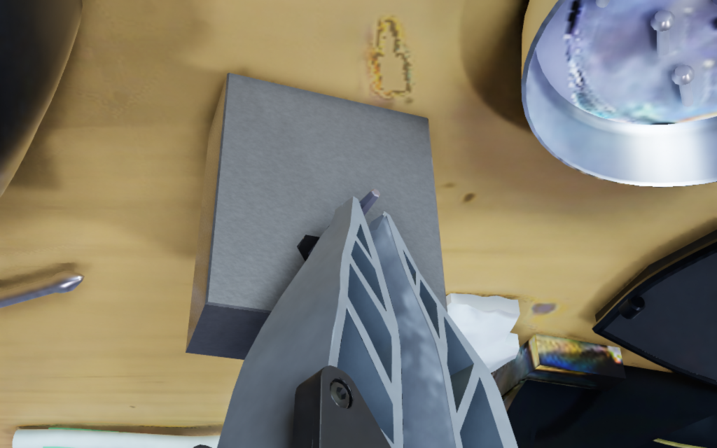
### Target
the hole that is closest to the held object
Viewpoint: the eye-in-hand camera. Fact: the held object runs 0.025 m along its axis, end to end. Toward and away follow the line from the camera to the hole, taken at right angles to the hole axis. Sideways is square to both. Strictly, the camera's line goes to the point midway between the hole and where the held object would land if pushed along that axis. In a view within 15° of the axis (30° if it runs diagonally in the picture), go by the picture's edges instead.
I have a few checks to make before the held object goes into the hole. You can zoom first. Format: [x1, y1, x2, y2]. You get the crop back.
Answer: [270, 190, 430, 350]
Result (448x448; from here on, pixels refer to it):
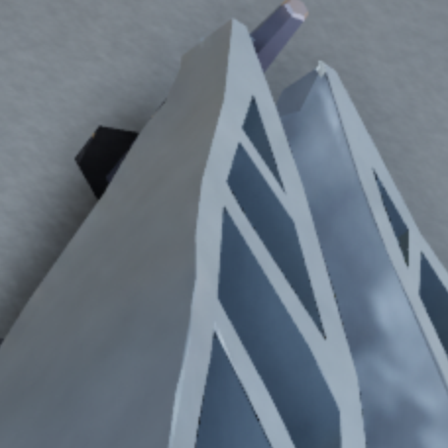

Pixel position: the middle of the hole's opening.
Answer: [122, 166]

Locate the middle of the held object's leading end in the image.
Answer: [142, 194]

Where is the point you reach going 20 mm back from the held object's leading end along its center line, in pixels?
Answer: [261, 41]

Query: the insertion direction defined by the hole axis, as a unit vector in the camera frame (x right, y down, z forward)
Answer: [-0.34, 0.54, 0.77]

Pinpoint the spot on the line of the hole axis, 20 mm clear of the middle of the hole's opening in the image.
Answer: [200, 29]

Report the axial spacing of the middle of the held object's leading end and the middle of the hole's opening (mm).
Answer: 2.4 mm

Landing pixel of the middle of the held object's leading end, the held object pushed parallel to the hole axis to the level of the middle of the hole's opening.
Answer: [133, 209]

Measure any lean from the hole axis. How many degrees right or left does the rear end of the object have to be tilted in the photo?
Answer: 5.5° left.

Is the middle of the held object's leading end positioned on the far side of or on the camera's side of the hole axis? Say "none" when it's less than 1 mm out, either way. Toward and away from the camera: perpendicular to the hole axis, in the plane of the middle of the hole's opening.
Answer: camera's side

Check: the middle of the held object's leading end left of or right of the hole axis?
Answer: right

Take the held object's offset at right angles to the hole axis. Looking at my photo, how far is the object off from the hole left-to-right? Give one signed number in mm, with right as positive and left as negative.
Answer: +2.5 mm

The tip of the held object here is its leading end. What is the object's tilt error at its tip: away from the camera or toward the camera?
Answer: The tip is off by 9.8° toward the camera.

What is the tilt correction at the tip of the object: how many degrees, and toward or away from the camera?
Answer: 9.8° away from the camera
